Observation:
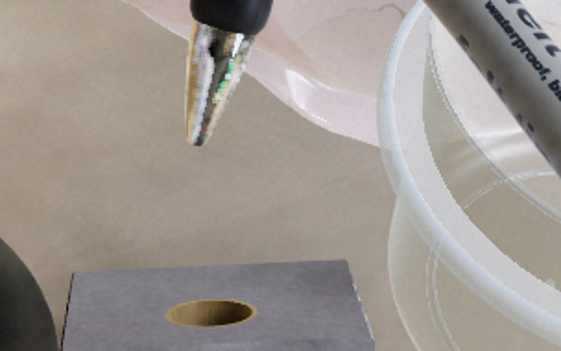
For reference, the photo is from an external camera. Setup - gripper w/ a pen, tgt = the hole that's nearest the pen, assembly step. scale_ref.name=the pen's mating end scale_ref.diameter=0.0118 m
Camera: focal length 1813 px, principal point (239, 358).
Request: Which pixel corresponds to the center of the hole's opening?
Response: (211, 313)
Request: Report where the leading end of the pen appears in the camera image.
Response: (195, 143)
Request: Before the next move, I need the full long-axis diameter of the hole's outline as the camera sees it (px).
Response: 82 px
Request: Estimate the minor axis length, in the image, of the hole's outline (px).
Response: 25 px
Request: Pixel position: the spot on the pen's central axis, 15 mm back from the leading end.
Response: (220, 45)
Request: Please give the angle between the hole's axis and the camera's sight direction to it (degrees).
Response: 72.1°
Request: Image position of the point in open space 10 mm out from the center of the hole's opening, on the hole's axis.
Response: (208, 249)
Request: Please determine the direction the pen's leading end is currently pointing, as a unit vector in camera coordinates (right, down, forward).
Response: [-0.25, 0.91, 0.33]
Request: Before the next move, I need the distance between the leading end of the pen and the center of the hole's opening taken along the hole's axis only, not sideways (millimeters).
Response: 25.4 mm
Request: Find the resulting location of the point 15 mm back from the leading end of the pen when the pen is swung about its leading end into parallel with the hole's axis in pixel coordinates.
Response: (190, 42)
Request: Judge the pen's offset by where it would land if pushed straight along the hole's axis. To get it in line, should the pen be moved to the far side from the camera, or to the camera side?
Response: To the camera side, 3.0 mm.
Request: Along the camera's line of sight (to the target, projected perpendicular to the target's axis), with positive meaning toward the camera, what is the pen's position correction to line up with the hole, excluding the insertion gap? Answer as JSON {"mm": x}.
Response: {"mm": 3.0}
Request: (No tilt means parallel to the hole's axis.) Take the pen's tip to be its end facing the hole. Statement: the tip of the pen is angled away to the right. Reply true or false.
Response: false
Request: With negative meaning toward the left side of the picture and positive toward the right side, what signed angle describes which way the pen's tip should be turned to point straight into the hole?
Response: +16.4°
